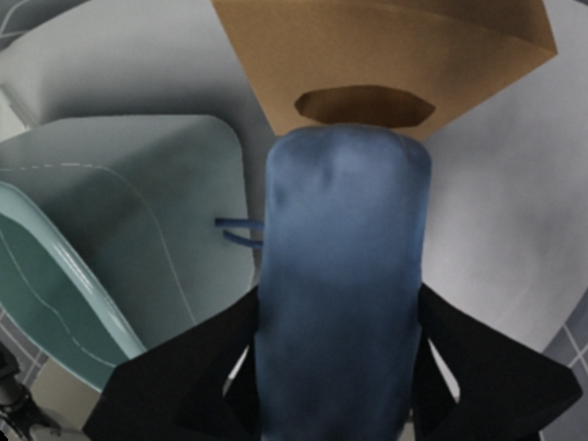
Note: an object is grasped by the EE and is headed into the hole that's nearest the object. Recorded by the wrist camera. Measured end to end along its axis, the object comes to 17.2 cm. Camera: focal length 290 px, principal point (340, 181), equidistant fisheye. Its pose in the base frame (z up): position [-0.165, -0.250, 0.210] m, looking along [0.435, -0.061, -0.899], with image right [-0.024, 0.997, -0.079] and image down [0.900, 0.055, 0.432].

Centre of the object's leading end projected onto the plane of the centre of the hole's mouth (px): (351, 96)
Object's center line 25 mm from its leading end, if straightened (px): (345, 208)
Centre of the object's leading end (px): (349, 135)
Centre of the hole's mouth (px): (364, 111)
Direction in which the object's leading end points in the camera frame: [0.05, -0.99, 0.11]
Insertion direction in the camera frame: [0.06, -0.99, 0.09]

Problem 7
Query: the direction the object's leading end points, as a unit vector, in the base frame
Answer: [-0.85, -0.01, -0.53]
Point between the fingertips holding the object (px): (339, 286)

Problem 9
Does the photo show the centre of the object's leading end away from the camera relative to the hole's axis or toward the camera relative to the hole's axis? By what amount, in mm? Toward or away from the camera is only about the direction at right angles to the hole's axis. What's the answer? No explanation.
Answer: Toward, 15.3 mm

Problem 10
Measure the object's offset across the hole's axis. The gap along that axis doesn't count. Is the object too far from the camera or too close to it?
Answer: Too close to the camera, by 15.3 mm.

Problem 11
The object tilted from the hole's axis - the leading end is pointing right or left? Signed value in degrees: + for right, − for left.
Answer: -1

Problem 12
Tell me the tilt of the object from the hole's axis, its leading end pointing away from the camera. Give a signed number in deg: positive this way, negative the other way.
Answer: +1

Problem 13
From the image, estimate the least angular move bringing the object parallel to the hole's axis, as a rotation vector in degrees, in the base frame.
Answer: [0, 1, -1]
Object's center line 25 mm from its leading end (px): (346, 208)
